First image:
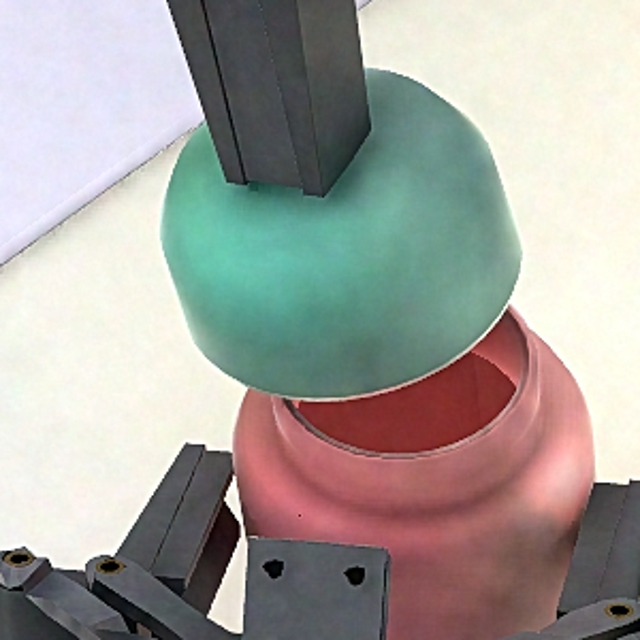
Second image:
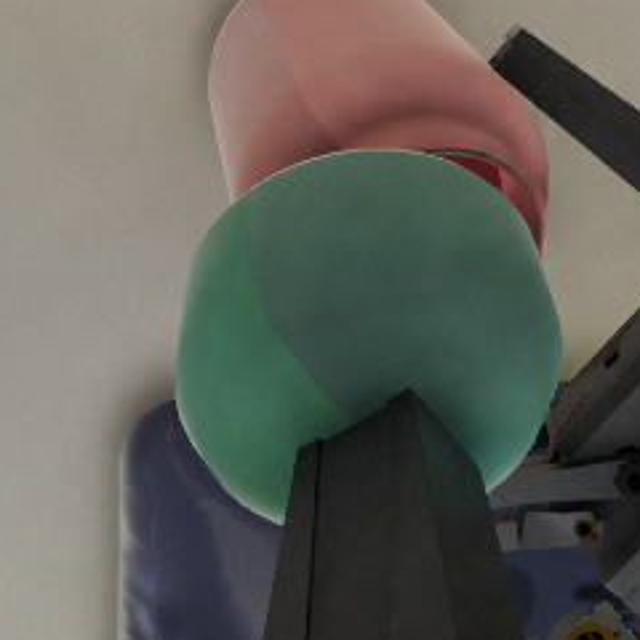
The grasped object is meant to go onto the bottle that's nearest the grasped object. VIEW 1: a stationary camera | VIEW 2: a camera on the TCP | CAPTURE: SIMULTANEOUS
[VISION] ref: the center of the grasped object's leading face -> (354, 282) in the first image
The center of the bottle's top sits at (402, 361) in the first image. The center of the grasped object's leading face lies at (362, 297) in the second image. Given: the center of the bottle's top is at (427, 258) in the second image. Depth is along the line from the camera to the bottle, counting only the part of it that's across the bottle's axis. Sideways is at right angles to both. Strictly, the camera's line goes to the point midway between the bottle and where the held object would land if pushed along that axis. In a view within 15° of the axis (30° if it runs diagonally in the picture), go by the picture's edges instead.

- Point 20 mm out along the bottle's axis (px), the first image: (395, 299)
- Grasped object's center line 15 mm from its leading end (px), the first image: (337, 232)
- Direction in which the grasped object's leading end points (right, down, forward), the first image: [0.23, 0.67, 0.70]
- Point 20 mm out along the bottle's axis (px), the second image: (454, 308)
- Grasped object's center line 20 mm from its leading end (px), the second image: (369, 363)
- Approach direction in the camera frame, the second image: [-0.24, -0.43, 0.87]
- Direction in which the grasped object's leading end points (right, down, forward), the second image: [-0.11, -0.52, 0.85]
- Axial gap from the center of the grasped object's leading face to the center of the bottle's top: 10.4 mm
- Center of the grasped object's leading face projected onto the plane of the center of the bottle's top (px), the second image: (352, 271)
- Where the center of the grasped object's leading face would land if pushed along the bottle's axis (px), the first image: (358, 314)

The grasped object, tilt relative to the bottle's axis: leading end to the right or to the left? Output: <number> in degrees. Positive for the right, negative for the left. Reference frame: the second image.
+9

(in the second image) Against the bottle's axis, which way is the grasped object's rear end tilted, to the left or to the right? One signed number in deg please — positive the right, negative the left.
-9

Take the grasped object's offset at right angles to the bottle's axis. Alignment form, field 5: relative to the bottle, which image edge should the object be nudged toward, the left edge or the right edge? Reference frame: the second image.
Right edge

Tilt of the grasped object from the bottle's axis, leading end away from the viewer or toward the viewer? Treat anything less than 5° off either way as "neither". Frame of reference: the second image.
neither

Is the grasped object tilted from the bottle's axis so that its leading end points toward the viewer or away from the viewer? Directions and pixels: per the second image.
Toward

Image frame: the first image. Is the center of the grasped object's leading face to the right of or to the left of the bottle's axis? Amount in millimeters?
8.1 mm left

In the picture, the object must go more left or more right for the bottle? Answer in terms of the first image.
More right
